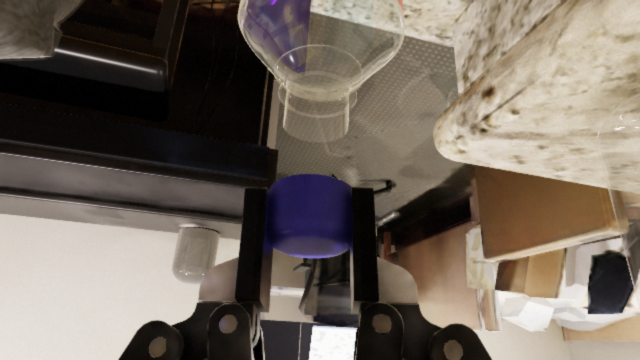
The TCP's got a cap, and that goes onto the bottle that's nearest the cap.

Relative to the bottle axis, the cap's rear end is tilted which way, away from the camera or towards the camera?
Towards
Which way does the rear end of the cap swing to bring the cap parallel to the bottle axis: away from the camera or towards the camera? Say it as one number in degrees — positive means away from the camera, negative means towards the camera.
7.0
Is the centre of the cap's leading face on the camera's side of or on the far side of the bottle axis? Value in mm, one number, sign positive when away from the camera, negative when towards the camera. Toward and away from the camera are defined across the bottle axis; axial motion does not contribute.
-2
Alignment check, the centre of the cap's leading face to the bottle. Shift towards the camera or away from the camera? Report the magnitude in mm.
Away, 2 mm
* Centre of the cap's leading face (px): (312, 194)
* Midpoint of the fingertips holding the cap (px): (311, 198)
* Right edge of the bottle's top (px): (348, 129)
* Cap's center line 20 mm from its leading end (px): (309, 247)
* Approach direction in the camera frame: [0.05, -0.93, 0.37]
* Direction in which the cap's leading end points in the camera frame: [0.04, -0.88, 0.48]
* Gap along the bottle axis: 28 mm
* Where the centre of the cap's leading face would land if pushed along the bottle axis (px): (316, 125)
